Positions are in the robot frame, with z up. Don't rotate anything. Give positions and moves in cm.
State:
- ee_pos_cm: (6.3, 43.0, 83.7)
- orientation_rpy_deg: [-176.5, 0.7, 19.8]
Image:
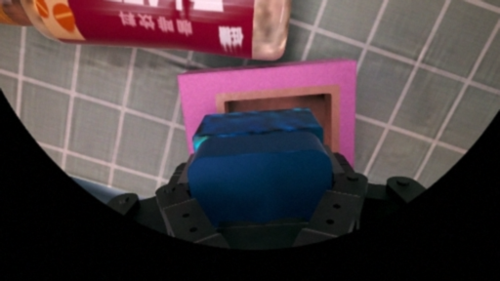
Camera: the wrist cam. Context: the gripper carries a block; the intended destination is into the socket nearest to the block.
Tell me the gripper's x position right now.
6.3 cm
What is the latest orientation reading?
[-176.5, 0.7, 19.8]
